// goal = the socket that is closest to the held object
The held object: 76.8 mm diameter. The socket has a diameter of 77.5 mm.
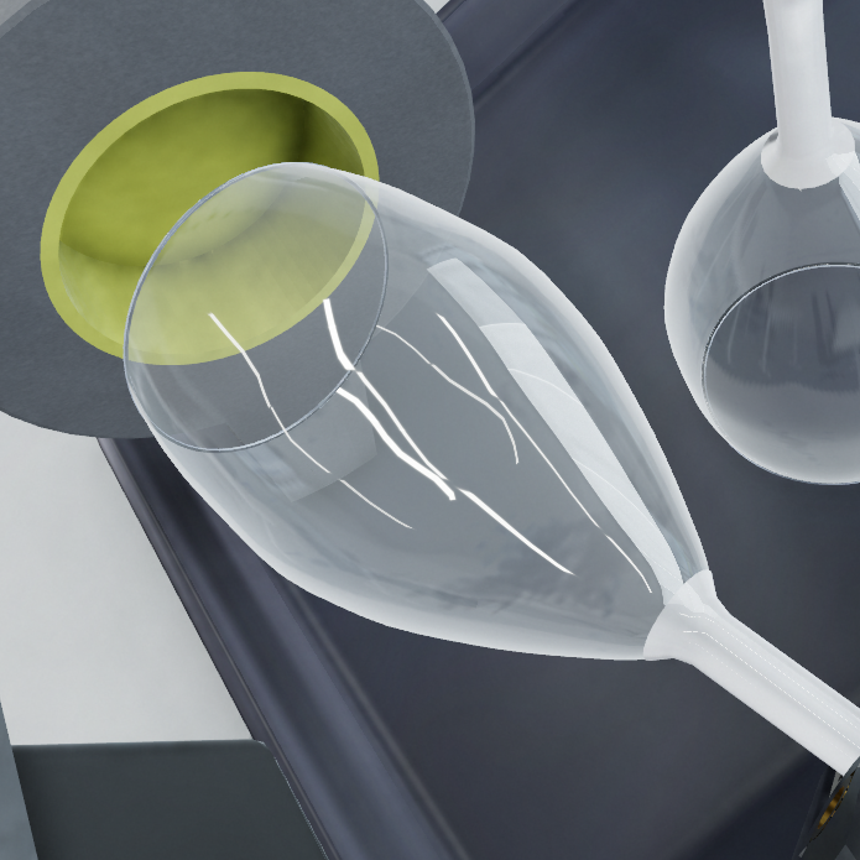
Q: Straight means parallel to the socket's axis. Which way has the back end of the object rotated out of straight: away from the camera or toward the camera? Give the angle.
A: Toward the camera, 5°
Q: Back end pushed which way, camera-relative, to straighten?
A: Away from the camera.
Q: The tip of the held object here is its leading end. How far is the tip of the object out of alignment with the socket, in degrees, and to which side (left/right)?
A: 16 degrees, left
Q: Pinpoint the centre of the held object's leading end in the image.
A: (267, 315)
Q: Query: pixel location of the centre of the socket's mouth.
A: (222, 235)
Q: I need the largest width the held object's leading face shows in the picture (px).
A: 319
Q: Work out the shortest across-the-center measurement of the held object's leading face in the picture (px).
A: 227
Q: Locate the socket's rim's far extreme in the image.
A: (277, 325)
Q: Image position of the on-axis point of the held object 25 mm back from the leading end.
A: (336, 366)
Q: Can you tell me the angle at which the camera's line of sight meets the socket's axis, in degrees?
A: 43
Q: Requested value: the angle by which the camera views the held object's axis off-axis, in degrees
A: 45
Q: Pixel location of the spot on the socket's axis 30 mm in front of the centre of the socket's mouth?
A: (271, 315)
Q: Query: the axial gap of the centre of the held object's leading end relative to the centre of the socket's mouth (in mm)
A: 29.1
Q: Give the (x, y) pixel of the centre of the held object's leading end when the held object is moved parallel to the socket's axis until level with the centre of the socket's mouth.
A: (219, 237)
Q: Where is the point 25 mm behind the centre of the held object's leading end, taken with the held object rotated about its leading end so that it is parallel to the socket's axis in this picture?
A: (313, 391)
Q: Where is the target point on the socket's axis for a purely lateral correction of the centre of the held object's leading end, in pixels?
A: (270, 312)
